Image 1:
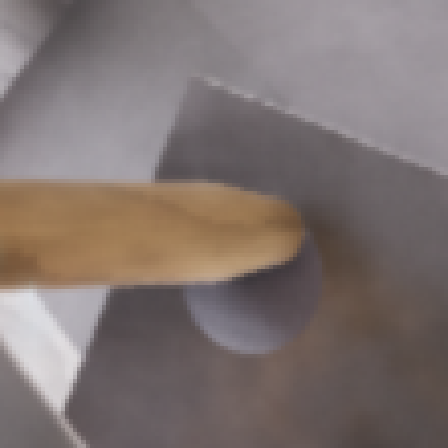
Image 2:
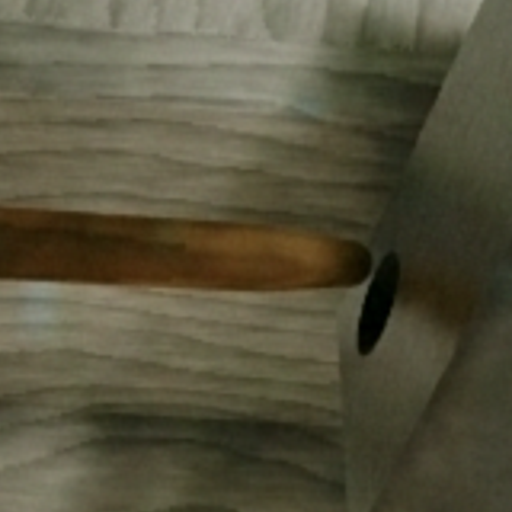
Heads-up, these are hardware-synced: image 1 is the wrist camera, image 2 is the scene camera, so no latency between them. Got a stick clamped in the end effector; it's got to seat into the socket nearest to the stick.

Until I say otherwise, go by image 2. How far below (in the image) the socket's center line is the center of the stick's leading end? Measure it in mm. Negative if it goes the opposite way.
-2.6
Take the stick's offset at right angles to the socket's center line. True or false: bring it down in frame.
True
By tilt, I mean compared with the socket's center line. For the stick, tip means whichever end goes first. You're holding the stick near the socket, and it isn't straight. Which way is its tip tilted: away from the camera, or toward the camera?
away
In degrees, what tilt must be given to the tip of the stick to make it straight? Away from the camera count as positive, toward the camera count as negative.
-5°
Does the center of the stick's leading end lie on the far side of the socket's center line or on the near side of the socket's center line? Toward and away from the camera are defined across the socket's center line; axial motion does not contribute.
far side
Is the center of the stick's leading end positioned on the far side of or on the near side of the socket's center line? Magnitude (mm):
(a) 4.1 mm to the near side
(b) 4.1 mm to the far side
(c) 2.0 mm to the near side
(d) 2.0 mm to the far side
d
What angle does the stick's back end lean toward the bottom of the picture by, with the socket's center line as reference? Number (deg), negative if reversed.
13
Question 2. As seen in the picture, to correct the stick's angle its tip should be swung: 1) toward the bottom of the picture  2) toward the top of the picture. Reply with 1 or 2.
1
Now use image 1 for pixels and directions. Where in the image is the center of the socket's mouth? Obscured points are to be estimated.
(252, 276)
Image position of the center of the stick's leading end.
(286, 230)
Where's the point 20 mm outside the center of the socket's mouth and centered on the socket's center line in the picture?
(136, 231)
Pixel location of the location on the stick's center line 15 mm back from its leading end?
(148, 232)
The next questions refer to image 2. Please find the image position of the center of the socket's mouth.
(377, 302)
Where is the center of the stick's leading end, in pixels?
(371, 264)
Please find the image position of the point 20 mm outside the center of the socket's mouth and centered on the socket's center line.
(110, 221)
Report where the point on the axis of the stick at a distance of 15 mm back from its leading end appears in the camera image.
(170, 253)
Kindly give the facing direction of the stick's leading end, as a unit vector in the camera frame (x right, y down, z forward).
[0.92, 0.06, 0.39]
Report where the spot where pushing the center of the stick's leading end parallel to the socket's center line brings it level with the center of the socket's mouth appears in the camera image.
(381, 267)
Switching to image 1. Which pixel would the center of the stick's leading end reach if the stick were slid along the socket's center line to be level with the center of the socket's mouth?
(290, 232)
